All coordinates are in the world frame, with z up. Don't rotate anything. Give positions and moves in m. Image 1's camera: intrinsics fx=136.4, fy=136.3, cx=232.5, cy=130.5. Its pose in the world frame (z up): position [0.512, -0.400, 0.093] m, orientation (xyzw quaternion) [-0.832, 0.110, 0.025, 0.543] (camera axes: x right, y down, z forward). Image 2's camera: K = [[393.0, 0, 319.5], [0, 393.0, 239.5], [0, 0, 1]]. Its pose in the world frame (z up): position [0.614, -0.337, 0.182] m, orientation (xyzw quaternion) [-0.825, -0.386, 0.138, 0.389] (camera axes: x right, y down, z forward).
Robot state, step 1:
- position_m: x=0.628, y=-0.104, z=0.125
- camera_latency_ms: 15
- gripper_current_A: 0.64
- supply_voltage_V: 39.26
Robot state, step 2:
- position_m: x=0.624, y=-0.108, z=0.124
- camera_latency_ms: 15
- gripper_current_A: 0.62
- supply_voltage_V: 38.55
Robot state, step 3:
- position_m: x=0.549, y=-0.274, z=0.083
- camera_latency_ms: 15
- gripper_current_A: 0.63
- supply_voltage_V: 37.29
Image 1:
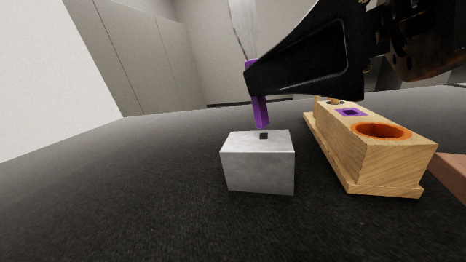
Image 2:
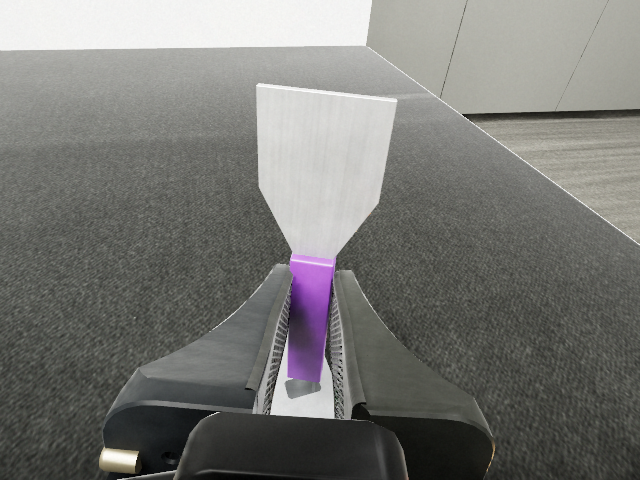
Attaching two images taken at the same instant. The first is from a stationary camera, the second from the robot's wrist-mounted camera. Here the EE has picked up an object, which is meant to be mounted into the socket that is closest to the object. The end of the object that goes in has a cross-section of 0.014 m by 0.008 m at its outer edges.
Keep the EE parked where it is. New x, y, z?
x=0.549, y=-0.274, z=0.083
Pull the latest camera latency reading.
15 ms
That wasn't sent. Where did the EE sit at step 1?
x=0.628, y=-0.104, z=0.125
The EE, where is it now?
x=0.549, y=-0.274, z=0.083
